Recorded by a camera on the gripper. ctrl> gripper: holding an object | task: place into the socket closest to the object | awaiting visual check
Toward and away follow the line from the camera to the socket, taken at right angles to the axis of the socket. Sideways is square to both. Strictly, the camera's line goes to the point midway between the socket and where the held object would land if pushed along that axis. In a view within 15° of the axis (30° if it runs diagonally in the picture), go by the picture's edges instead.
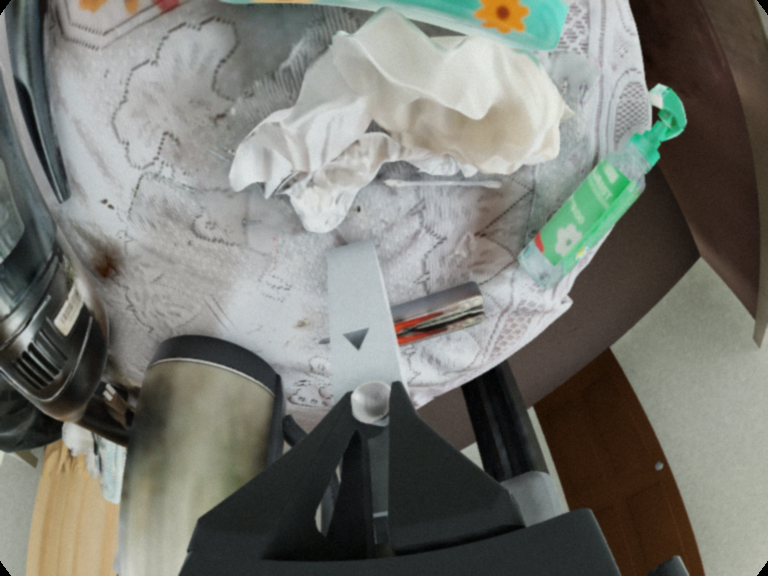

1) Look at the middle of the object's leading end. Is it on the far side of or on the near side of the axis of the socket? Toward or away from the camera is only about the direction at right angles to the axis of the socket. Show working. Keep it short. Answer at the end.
Leading end at (384, 419), socket at (367, 420)
Gap along the axis ≈ 0.6 mm
Pushed straight in, it lands at (384, 420)
Its miss has a component of 8.5 px to the near side
Scale that way ≈ 2.27 px/mm
Offset = 8.5 / 2.27 = 3.7 mm
Answer: Near side

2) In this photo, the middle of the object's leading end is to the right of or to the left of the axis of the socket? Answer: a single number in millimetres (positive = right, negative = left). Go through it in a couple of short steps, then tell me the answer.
Leading end at (384, 419), socket at (367, 420)
Gap along the axis ≈ 0.6 mm
Pushed straight in, it lands at (384, 420)
Its miss has a component of 14.5 px right
Scale that way ≈ 2.55 px/mm
Offset = 14.5 / 2.55 = 5.7 mm
Answer: 5.7

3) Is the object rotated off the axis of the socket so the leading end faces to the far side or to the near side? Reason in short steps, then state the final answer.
If it were straight, the object would be seen about 26° from end-on
It's seen about 23° from end-on
Its rear end leans 26 - 23 = 3° to the near side, so its leading end points to the far side
Answer: Far side
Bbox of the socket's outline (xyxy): [347, 402, 387, 439]
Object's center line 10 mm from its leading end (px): (378, 410)
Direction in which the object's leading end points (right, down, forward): [0.21, 0.67, 0.71]
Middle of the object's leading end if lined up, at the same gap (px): (367, 419)
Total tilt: 3°
